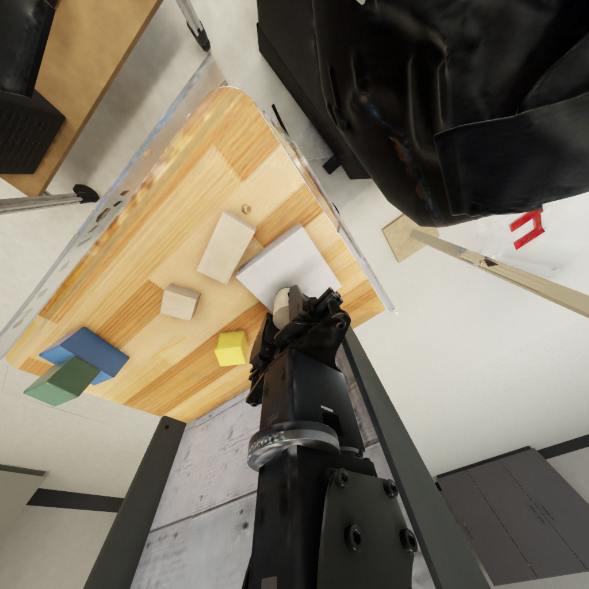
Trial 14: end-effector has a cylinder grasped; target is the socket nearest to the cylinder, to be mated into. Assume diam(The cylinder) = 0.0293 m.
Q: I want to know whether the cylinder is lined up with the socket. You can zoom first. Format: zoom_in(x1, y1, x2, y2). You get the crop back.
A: zoom_in(260, 240, 360, 340)
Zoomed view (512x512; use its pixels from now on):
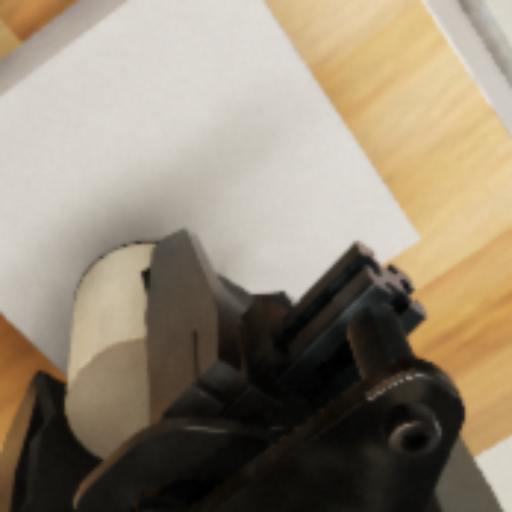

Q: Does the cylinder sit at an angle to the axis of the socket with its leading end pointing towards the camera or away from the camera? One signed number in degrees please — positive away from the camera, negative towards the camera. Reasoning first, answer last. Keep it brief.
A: If it were straight, the cylinder would be seen about 34° from end-on
It's seen about 33° from end-on
Its tail end leans 34 - 33 = 1° towards the camera, so its leading end points away from the camera
So: 1

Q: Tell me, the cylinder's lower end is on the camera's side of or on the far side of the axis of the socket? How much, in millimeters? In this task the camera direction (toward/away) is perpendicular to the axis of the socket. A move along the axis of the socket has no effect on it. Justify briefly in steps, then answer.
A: Leading end at (150, 308), socket at (148, 306)
Gap along the axis ≈ 5.6 mm
Pushed straight in, it lands at (148, 292)
Its miss has a component of 13.1 px towards the camera
Scale that way ≈ 4.19 px/mm
Offset = 13.1 / 4.19 = 3.1 mm
So: camera's side, 3.1 mm

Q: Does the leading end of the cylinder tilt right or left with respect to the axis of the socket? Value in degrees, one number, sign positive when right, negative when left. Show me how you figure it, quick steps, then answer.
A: Leading end at (150, 308)
10 mm back along its center line: (151, 338)
If it were straight, that would be at (155, 338)
The difference has a component of 3.3 px left
At about 5.42 px/mm, that's 3.3 / 5.42 = 0.6 mm
Its tail end leans asin(0.6 / 10) = 3° that way, so its leading end points right
So: 3
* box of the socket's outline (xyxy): [73, 240, 223, 366]
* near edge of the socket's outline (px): (139, 241)
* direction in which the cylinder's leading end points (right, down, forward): [-0.04, -0.52, 0.85]
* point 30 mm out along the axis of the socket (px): (162, 401)
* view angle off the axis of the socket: 34 deg
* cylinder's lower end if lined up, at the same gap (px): (151, 321)
